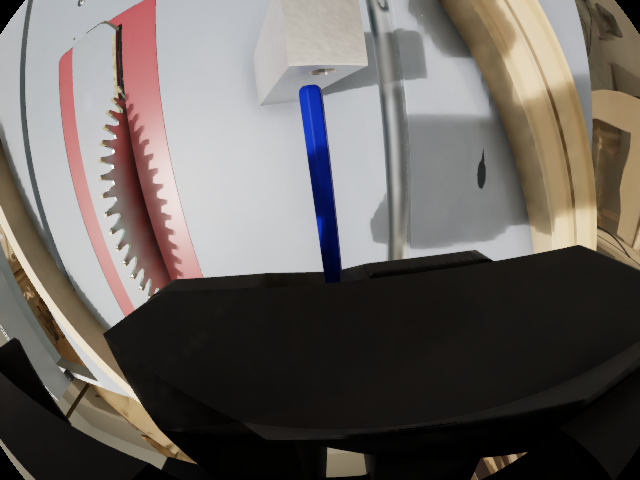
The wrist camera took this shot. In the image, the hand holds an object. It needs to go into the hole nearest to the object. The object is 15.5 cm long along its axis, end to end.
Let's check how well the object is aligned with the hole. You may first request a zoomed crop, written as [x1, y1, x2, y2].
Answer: [240, 40, 380, 180]
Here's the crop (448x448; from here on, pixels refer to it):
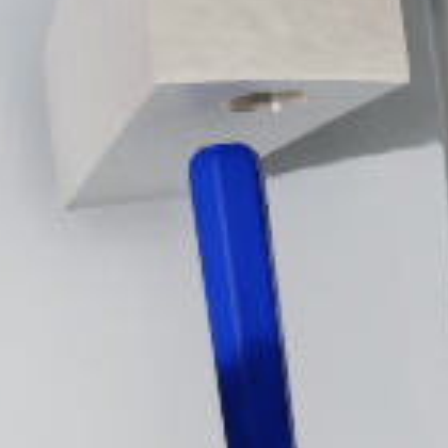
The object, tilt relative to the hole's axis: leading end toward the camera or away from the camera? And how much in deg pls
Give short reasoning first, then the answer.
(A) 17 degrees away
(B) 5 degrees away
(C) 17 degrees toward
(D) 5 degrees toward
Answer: If it were straight, the object would be seen about 80° from end-on
It's seen about 85° from end-on
Its rear end leans 85 - 80 = 5° away from the camera, so its leading end points toward the camera
=> D
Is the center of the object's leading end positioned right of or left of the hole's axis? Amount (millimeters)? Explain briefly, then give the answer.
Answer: Leading end at (222, 144), hole at (266, 101)
Gap along the axis ≈ 3.5 mm
Pushed straight in, it lands at (217, 106)
Its miss has a component of 49.5 px left
Scale that way ≈ 11.87 px/mm
Offset = 49.5 / 11.87 = 4.2 mm
=> 4.2 mm left
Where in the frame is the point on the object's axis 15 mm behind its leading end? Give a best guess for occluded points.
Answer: (244, 311)
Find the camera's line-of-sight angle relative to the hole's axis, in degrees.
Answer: 77
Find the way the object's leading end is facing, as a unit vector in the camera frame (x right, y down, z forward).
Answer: [-0.12, -0.87, -0.48]
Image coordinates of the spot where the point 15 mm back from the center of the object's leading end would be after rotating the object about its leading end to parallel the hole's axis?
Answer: (241, 312)
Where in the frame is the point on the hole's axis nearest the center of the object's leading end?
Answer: (271, 139)
